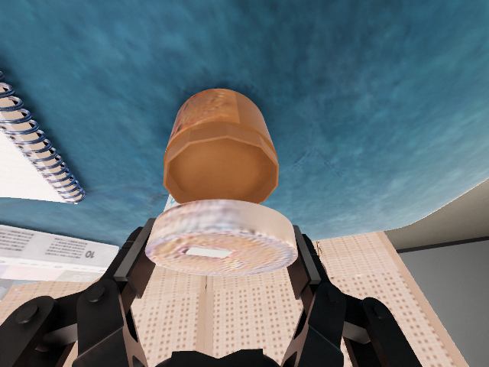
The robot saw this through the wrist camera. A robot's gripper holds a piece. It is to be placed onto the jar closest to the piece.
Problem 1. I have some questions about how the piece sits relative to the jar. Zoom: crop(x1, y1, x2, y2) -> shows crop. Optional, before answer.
crop(130, 70, 360, 300)
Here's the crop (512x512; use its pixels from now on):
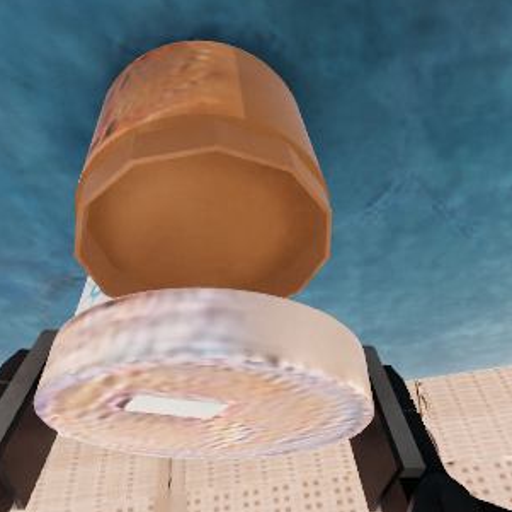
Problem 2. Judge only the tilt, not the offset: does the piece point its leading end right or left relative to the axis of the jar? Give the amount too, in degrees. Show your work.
Leading end at (213, 370)
10 mm back along its center line: (211, 406)
If it were straight, that would be at (215, 406)
The difference has a component of 3.9 px left
At about 3.78 px/mm, that's 3.9 / 3.78 = 1.0 mm
Its back end leans asin(1.0 / 10) = 6° that way, so its leading end points right
Answer: 6° right
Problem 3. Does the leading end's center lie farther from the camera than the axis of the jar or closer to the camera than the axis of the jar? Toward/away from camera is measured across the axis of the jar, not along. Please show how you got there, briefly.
Leading end at (213, 370), jar at (209, 256)
Gap along the axis ≈ 28.8 mm
Pushed straight on, it lands at (210, 288)
Its miss has a component of 31.1 px farther from the camera
Scale that way ≈ 1.93 px/mm
Offset = 31.1 / 1.93 = 16.1 mm
Answer: Farther
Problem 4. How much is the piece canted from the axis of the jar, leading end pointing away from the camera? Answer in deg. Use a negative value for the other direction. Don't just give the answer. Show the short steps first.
If it were straight, the piece would be seen about 67° from end-on
It's seen about 68° from end-on
Its back end leans 68 - 67 = 1° farther from the camera, so its leading end points closer to the camera
Answer: -1
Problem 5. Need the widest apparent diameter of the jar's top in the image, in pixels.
258
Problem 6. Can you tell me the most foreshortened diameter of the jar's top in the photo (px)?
175
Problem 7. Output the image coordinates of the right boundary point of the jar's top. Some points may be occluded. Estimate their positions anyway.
(331, 252)
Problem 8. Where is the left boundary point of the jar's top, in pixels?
(76, 262)
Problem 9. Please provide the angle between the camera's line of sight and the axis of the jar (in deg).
49
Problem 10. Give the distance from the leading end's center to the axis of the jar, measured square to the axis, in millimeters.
16.1
